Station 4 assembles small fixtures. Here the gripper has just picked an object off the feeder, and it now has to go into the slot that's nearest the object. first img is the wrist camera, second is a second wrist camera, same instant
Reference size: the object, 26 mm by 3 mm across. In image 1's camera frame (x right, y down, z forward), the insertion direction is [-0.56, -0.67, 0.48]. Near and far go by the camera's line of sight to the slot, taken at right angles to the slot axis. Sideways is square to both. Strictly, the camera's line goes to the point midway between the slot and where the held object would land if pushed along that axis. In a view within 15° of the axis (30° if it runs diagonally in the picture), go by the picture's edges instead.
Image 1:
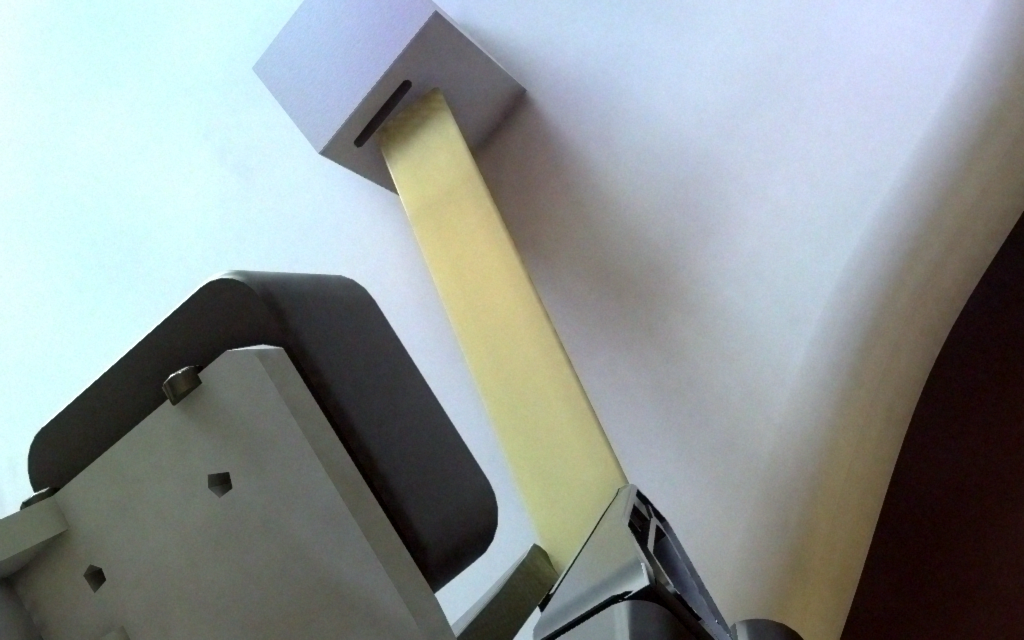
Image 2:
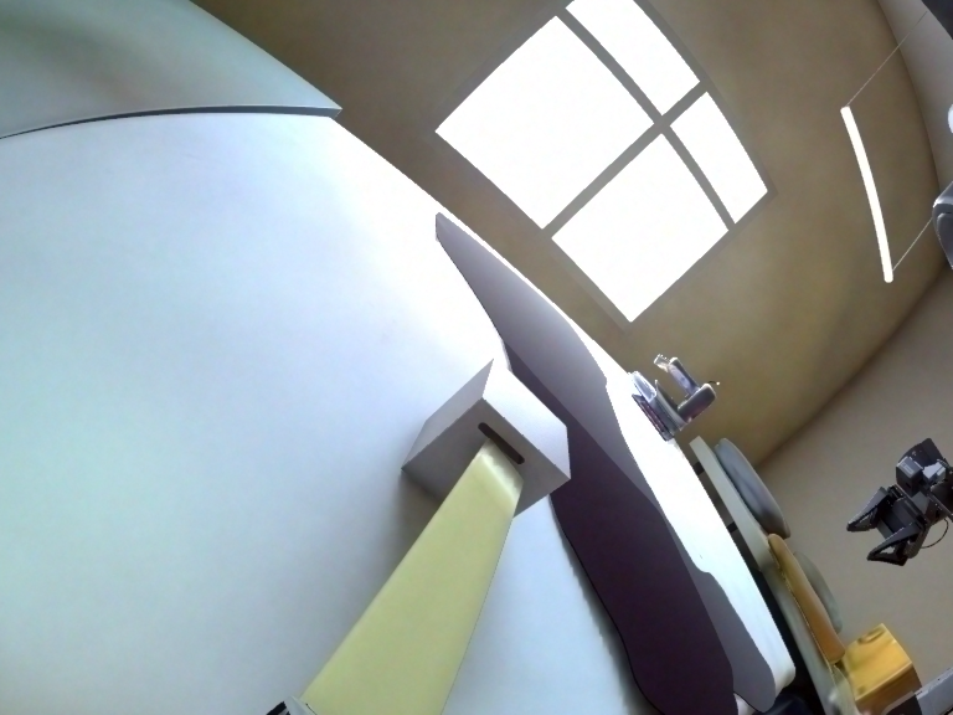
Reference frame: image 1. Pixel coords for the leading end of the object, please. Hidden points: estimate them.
(407, 112)
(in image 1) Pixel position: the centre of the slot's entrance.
(382, 114)
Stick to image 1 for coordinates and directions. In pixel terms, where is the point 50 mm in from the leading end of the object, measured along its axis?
(457, 226)
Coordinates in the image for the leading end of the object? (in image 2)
(505, 461)
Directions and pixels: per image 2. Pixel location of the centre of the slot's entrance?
(501, 443)
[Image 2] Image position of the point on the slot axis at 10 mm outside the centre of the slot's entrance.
(499, 456)
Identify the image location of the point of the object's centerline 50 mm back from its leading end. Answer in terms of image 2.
(480, 513)
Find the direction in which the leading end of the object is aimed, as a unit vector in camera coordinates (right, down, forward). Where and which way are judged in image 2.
[0.23, -0.12, 0.97]
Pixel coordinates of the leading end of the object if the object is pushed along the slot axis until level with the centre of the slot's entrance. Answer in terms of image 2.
(506, 455)
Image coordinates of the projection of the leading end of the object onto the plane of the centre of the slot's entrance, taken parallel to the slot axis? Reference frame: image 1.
(399, 103)
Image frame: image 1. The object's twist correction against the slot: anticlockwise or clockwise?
The twist correction is anticlockwise.
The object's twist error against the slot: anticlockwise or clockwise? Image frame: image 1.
The twist error is clockwise.
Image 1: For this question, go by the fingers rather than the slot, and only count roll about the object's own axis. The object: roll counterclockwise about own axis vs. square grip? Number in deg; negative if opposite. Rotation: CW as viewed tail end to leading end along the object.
-4.8
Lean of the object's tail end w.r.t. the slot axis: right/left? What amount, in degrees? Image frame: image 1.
left, 13.2 deg
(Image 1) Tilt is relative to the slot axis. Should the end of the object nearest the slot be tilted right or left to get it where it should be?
left
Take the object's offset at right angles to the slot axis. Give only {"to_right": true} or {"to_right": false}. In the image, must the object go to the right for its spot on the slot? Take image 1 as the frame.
{"to_right": false}
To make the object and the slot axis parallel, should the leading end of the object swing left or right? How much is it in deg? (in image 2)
left, 6.3 deg
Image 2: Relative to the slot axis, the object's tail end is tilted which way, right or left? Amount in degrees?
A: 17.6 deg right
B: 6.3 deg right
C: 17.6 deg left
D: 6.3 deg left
D
